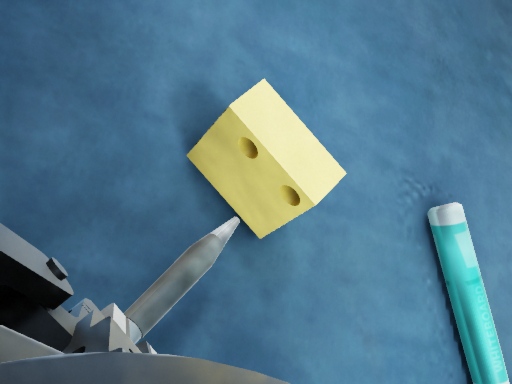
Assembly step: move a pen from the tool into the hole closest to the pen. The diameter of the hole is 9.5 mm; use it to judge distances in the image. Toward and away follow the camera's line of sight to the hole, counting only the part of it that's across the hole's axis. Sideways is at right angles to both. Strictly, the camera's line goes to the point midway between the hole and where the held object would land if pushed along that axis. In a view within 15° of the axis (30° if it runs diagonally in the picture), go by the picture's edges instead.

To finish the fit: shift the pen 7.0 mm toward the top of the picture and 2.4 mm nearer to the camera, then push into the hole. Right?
Not yet. That move goes the wrong way. Swing the pen's tail end 6° further from the camera, pivoting on its leading end. Shift the pen 7.0 mm toward the bottom of the picture and 2.4 mm nearer to the camera. Then slide it straight in.
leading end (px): [236, 219]
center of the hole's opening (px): [289, 195]
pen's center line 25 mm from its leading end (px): [193, 263]
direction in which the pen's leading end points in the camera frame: [0.55, -0.55, 0.63]
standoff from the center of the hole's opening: 22.2 mm
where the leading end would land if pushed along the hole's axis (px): [274, 184]
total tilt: 6°
